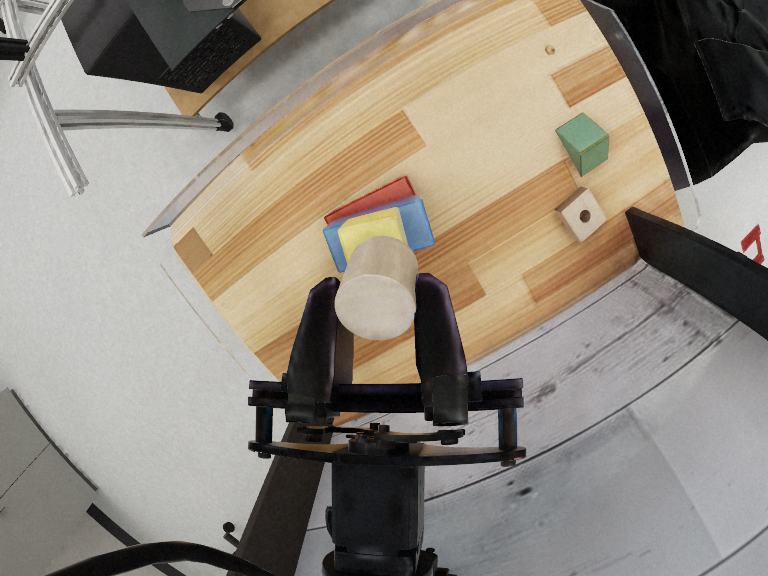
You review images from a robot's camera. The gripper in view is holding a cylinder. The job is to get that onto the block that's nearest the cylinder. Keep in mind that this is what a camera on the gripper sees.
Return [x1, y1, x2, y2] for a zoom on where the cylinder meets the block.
[300, 200, 470, 370]
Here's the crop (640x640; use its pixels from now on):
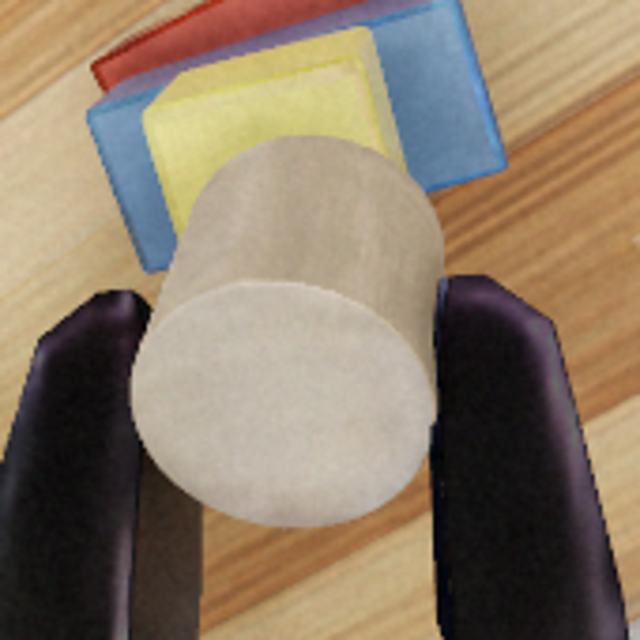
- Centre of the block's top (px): [276, 189]
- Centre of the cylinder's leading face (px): [315, 249]
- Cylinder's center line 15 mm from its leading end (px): [299, 324]
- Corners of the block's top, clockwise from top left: [136, 114], [361, 56], [415, 265], [198, 314]
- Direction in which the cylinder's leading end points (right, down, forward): [0.10, -0.55, 0.83]
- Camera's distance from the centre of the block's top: 17.4 cm
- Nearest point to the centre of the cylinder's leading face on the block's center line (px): [250, 256]
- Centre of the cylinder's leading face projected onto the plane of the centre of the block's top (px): [331, 183]
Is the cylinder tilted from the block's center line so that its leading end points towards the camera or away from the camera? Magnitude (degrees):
12° towards
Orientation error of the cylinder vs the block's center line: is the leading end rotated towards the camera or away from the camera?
Towards
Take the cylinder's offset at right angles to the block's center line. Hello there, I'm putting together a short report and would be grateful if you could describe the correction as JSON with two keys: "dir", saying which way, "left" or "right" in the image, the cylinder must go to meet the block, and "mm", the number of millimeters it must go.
{"dir": "left", "mm": 7}
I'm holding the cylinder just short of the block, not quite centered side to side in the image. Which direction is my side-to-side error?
Rightward.
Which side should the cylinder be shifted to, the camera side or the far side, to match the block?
The far side, 3 mm.
